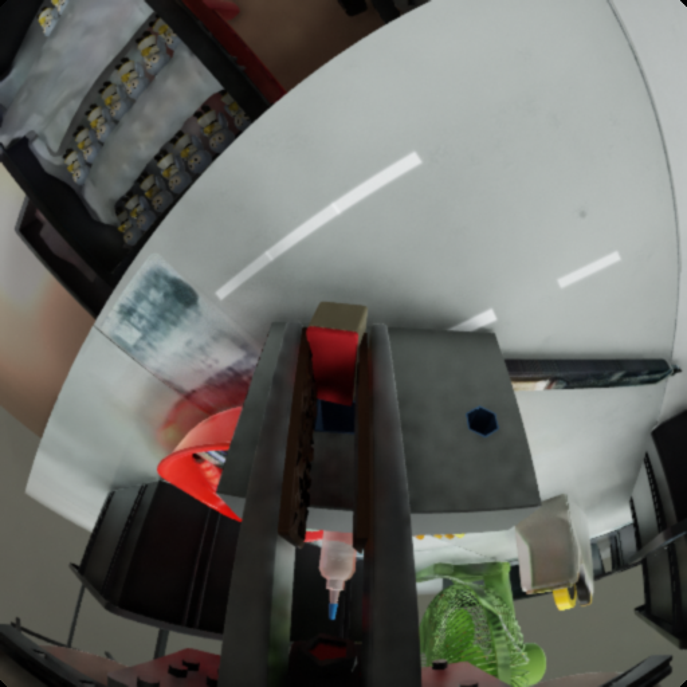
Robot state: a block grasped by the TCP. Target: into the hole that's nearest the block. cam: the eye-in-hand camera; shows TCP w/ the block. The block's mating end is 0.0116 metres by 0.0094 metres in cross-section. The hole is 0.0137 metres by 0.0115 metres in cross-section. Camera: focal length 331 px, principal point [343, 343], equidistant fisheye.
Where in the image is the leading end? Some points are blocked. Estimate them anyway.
[338, 390]
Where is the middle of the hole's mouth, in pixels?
[338, 416]
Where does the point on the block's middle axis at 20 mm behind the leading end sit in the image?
[336, 351]
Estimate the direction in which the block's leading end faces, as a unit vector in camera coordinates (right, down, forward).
[0.01, 0.61, 0.80]
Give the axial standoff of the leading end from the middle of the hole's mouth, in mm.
9.1
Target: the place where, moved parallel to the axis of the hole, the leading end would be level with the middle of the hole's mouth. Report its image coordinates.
[338, 407]
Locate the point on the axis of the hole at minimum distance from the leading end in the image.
[337, 399]
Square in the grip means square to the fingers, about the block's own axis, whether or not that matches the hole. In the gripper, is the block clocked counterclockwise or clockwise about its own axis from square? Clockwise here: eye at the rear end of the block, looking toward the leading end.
clockwise
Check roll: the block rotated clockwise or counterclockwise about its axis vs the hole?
clockwise
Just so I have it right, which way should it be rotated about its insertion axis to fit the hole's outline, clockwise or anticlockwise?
Anticlockwise
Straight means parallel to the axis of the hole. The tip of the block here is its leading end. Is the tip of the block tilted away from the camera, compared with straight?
Yes
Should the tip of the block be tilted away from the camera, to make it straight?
No
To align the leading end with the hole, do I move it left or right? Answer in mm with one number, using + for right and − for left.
-0.2
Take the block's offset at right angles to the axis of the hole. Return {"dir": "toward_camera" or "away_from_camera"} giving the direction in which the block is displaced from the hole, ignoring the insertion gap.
{"dir": "away_from_camera"}
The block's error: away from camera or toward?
Away from the camera.
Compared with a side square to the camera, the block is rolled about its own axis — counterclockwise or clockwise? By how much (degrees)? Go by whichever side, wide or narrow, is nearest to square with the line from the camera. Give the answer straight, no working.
19 deg clockwise
